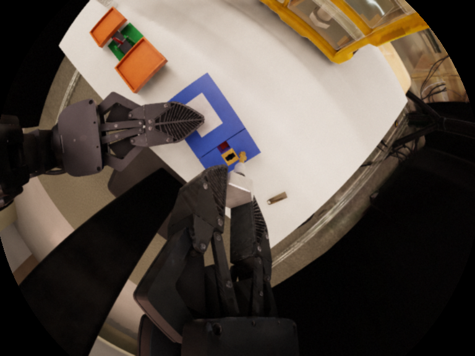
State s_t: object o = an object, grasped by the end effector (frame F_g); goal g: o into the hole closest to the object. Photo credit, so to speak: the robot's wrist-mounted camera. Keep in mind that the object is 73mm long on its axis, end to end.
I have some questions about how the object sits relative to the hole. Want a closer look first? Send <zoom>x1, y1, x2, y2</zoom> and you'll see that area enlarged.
<zoom>220, 100, 320, 200</zoom>
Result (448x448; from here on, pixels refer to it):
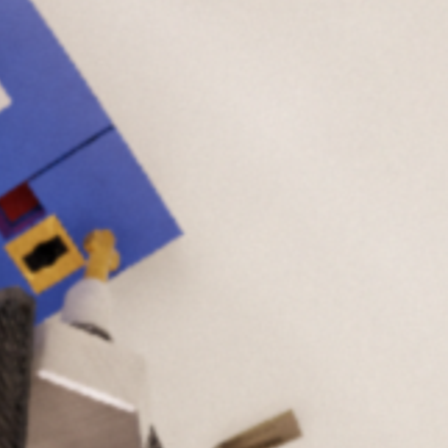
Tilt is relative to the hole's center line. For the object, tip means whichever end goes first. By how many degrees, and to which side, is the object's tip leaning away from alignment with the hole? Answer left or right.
10 degrees, right
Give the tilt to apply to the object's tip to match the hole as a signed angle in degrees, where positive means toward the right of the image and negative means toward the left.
-10°
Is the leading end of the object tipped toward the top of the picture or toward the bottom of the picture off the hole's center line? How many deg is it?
up, 27 deg
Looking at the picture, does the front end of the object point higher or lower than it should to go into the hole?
higher
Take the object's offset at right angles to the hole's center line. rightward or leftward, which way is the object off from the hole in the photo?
rightward
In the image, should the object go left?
Yes
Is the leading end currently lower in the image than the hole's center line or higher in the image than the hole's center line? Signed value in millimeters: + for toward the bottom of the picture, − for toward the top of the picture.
-8.9
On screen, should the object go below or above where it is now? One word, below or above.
below
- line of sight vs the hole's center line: 11 deg
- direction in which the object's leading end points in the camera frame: [0.17, -0.70, 0.69]
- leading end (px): [106, 233]
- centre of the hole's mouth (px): [45, 254]
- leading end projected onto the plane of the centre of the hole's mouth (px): [104, 225]
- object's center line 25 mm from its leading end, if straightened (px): [110, 249]
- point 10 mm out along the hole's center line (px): [43, 261]
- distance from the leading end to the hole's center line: 19.5 mm
